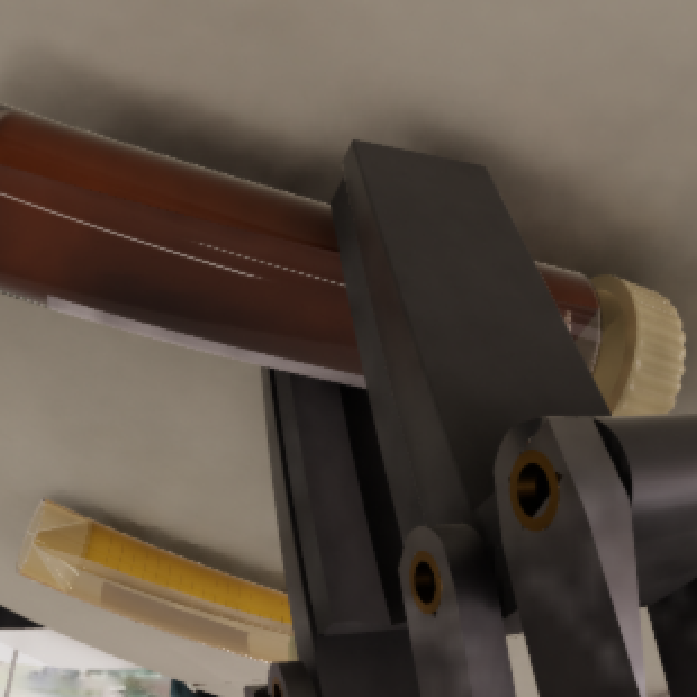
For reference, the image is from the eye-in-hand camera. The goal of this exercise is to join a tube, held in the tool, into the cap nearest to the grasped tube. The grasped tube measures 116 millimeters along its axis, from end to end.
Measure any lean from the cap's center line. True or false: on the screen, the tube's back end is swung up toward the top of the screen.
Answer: False
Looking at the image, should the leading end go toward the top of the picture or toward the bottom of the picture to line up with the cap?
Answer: down
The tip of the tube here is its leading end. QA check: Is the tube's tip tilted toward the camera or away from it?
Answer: The tip is tilted 3° away from the camera.
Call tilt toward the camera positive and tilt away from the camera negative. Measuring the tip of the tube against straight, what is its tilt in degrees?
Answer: -3°
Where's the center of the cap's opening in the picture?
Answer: [579, 362]
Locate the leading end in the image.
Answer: [559, 345]
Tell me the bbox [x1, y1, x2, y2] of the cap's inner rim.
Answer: [538, 290, 626, 437]
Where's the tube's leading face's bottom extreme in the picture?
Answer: [541, 418]
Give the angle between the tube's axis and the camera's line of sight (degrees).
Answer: 59°
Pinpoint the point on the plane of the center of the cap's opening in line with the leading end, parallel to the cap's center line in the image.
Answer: [581, 352]
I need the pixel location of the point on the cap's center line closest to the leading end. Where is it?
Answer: [556, 355]
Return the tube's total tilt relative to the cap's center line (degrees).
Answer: 6°
